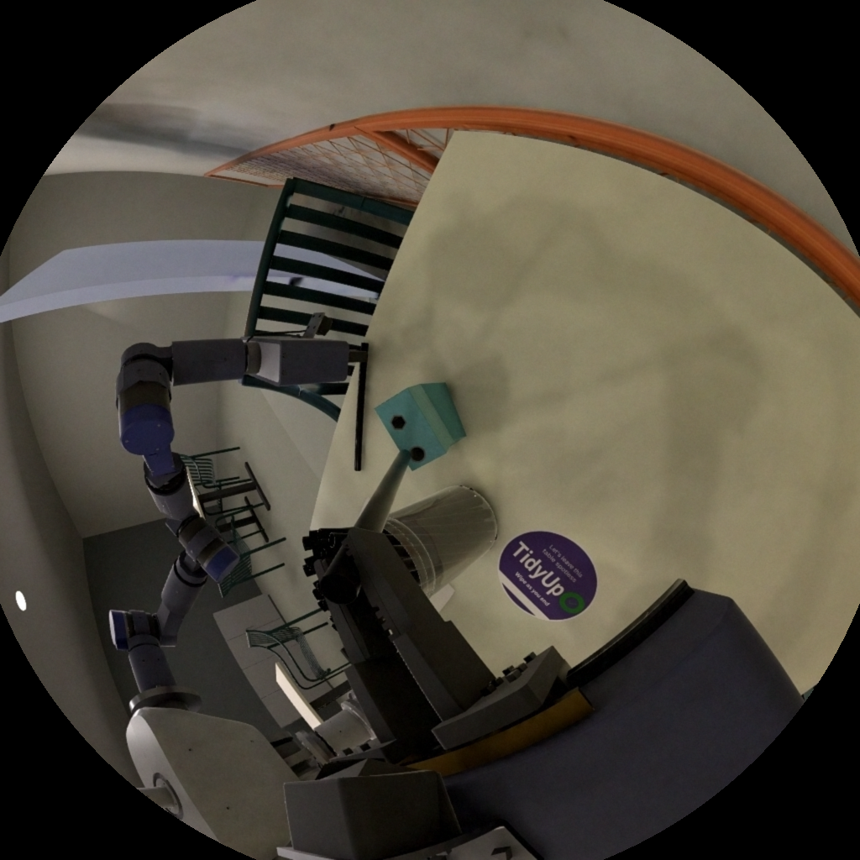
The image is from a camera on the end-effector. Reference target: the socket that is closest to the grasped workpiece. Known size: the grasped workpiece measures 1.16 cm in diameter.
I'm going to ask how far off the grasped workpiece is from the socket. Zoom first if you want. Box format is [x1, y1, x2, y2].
[350, 410, 450, 510]
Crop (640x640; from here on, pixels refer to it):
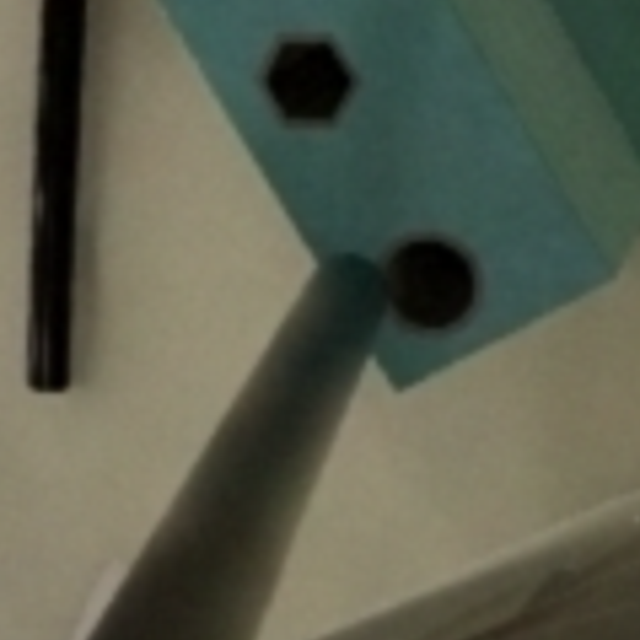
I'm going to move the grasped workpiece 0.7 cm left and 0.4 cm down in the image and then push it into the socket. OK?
No. That move goes the wrong way. Swing the grasped workpiece's tail end 10° left and 5° down in the image, pivoting on its leading end. Shift the grasped workpiece 0.7 cm right and 0.4 cm down in the image. Then guide it straight in.
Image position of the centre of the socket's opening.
(429, 284)
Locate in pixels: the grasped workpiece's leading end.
(347, 294)
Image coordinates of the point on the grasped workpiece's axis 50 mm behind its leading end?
(303, 382)
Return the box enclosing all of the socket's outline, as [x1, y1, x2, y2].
[384, 239, 474, 328]
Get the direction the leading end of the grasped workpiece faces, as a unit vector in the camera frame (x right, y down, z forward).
[0.02, -0.12, 0.99]
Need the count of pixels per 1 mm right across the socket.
6.7
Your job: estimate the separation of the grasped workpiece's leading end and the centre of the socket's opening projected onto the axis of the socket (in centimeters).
1.9 cm
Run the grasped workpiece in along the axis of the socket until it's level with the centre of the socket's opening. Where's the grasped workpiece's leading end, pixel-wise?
(383, 256)
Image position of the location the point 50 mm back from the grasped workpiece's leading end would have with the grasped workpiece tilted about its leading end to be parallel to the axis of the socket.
(231, 418)
